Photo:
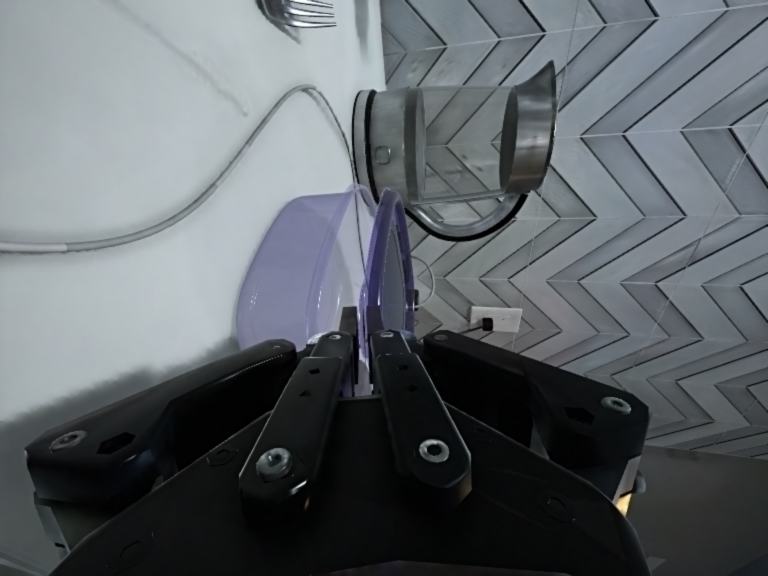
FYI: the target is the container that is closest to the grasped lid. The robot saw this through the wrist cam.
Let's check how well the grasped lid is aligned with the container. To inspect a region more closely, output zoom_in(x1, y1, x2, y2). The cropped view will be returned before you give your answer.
zoom_in(160, 90, 590, 520)
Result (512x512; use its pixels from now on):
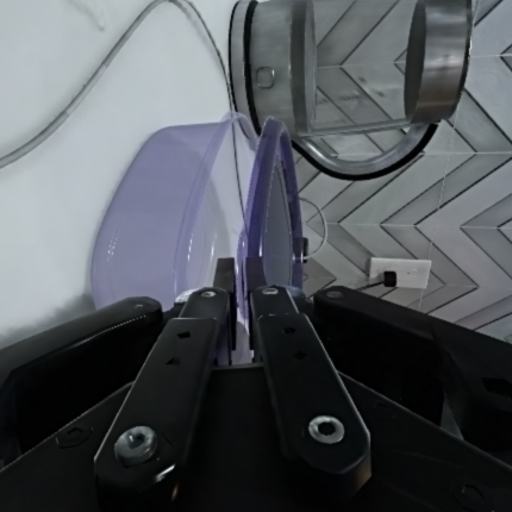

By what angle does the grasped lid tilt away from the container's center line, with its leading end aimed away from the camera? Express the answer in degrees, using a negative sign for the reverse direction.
-1

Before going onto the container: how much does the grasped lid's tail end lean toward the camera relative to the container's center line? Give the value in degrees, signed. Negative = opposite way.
-1

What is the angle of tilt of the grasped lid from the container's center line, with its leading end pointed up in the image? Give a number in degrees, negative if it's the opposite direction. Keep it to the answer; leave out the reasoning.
-3

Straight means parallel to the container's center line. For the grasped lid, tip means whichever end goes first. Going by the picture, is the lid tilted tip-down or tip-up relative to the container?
tip-down

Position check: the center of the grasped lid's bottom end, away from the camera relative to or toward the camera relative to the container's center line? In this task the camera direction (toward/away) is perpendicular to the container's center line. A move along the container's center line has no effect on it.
away
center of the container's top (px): (245, 254)
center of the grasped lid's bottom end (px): (276, 256)
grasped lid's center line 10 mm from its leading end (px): (290, 256)
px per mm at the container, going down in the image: 1.5
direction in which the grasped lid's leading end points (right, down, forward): [-0.98, 0.03, 0.20]
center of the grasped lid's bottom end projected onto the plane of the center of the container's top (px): (251, 255)
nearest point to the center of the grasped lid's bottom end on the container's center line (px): (272, 256)
